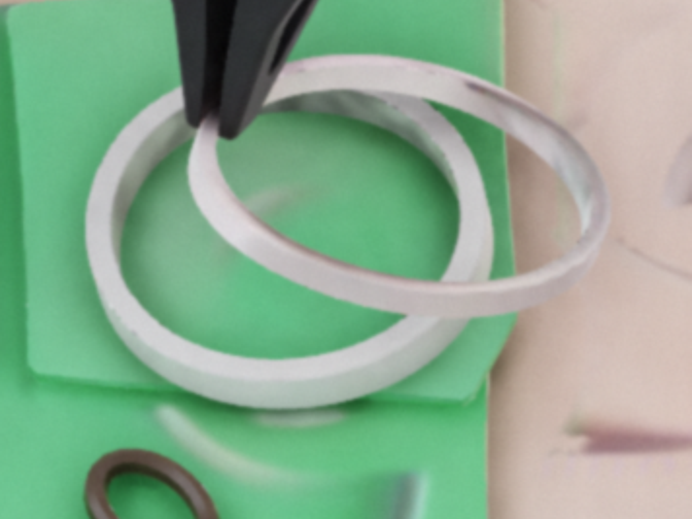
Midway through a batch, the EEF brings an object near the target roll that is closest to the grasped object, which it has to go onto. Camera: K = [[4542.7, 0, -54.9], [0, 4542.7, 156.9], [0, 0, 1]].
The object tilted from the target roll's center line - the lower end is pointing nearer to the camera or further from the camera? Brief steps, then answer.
Lower end at (394, 198)
10 mm back along its center line: (404, 159)
If it were straight, that would be at (392, 167)
The difference has a component of 8.7 px further from the camera
At about 3.75 px/mm, that's 8.7 / 3.75 = 2.3 mm
Its rear end leans asin(2.3 / 10) = 13° that way, so its lower end points nearer to the camera
So: Nearer
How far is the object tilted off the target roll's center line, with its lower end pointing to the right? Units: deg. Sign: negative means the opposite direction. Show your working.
Lower end at (394, 198)
10 mm back along its center line: (404, 159)
If it were straight, that would be at (392, 167)
The difference has a component of 12.8 px to the right
At about 4.92 px/mm, that's 12.8 / 4.92 = 2.6 mm
Its rear end leans asin(2.6 / 10) = 15° that way, so its lower end points to the left
So: -15
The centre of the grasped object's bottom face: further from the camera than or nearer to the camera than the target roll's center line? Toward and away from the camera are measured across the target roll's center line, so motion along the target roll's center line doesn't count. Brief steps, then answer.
Lower end at (394, 198), target roll at (282, 215)
Gap along the axis ≈ 18.3 mm
Pushed straight on, it lands at (398, 254)
Its miss has a component of 47.9 px nearer to the camera
Scale that way ≈ 3.7 px/mm
Offset = 47.9 / 3.7 = 12.9 mm
So: Nearer
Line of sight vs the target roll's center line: 39 deg
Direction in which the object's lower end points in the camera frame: [-0.15, 0.80, 0.58]
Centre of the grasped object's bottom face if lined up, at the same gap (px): (276, 160)
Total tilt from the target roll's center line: 20 deg
